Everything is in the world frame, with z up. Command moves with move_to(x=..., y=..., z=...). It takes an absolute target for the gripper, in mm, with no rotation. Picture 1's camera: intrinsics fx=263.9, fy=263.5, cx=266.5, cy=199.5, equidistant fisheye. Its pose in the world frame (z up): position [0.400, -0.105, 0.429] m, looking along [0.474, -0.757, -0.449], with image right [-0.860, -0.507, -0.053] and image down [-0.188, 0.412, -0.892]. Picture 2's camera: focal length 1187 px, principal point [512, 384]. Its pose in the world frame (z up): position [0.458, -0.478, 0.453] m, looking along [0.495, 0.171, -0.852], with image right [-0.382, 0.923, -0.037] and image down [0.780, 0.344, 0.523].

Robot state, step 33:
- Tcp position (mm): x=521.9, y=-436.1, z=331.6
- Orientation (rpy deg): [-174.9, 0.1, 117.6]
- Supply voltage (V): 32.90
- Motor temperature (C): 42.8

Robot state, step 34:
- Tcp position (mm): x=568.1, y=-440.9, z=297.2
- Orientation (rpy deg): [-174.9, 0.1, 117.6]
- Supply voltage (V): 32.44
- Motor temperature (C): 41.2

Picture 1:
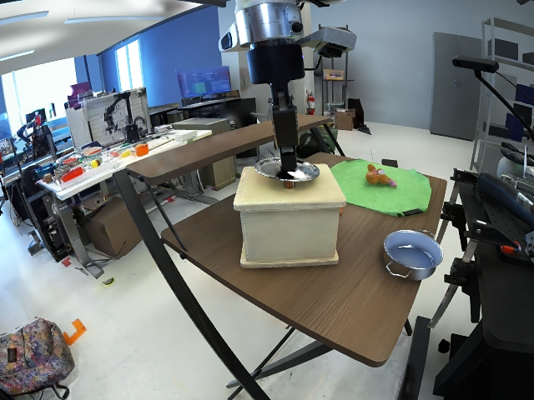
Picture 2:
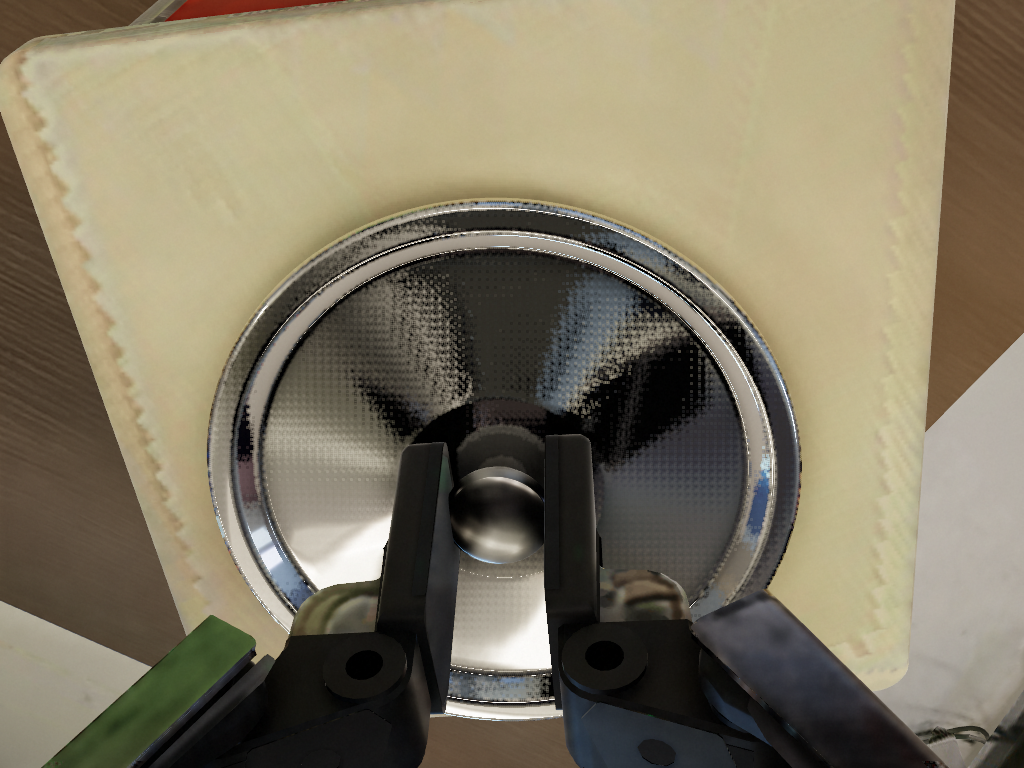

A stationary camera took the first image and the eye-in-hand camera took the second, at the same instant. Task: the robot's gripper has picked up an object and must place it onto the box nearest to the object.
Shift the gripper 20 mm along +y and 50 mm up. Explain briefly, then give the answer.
Now at x=568.1, y=-440.9, z=297.2
Move by x=0.0, y=20.0, z=50.0
x: 568.1 + 0.0 = 568.1
y: -440.9 + 20.0 = -420.9
z: 297.2 + 50.0 = 347.2
Final answer: move_to(x=568.1, y=-420.9, z=347.2)
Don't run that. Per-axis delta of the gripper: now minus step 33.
x=46.2, y=-4.8, z=-34.4
